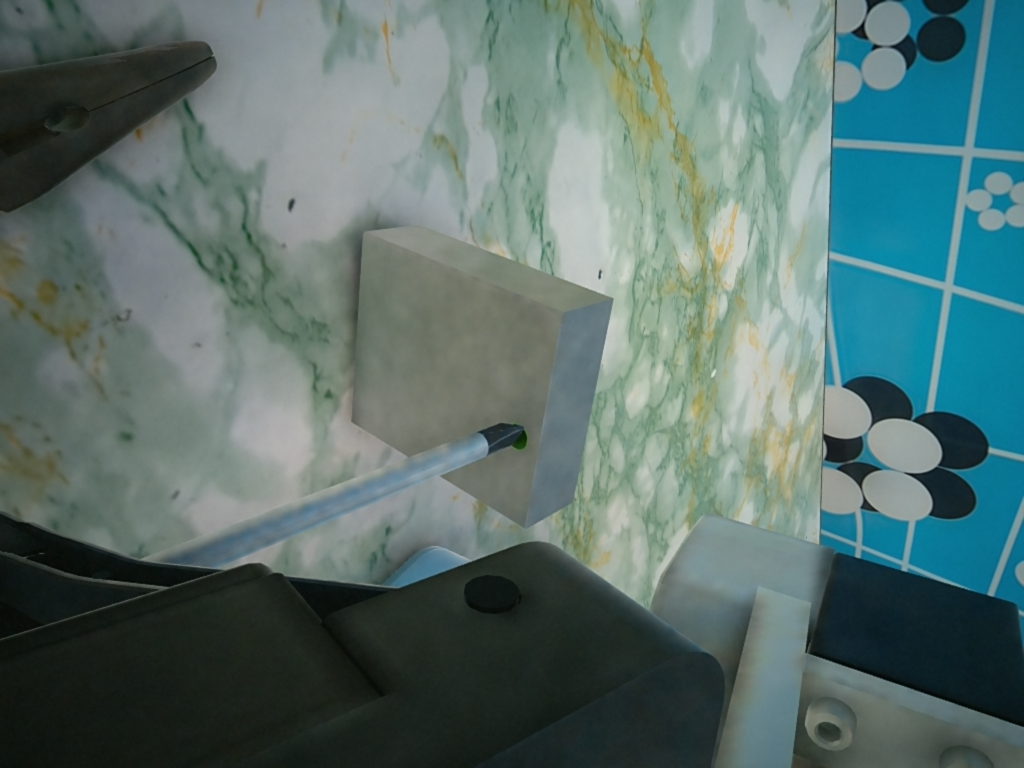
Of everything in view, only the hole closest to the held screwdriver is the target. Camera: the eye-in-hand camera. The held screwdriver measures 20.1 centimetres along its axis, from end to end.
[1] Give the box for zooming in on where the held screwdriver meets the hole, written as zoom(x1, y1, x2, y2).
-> zoom(410, 330, 580, 500)
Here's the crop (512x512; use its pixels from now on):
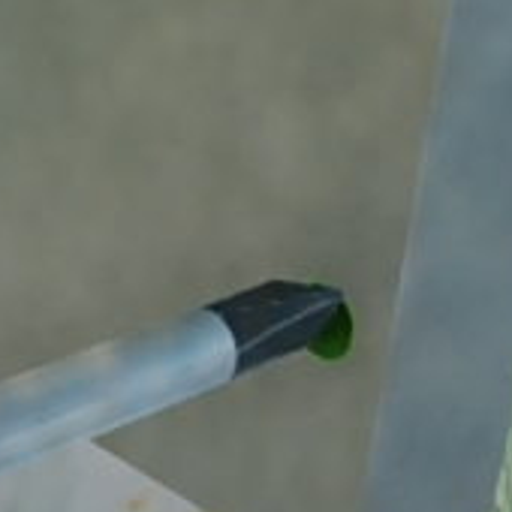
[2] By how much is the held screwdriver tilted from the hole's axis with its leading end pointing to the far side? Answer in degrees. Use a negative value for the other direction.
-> -1
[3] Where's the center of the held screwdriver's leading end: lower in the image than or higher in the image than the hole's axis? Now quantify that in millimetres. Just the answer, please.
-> Higher, 1.5 mm
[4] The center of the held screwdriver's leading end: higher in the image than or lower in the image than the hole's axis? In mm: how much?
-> Higher, 1.5 mm
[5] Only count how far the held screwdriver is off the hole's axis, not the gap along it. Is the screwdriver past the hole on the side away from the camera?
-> No
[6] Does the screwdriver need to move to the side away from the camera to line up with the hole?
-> Yes
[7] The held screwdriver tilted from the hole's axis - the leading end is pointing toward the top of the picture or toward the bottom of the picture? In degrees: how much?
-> Down, 1°
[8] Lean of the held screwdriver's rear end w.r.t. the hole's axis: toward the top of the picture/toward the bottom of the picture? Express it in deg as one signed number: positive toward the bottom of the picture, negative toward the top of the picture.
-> -1
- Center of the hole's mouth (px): (321, 321)
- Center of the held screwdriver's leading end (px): (338, 294)
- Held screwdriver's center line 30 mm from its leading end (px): (62, 404)
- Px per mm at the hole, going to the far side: 8.5
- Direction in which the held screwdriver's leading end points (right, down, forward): [0.66, -0.22, 0.71]
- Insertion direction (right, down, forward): [0.65, -0.23, 0.73]
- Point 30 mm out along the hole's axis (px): (65, 433)
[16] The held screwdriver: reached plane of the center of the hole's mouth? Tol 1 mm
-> No
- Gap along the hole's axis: 6.1 mm
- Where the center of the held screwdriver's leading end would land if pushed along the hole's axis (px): (386, 274)
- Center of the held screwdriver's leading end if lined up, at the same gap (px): (274, 342)
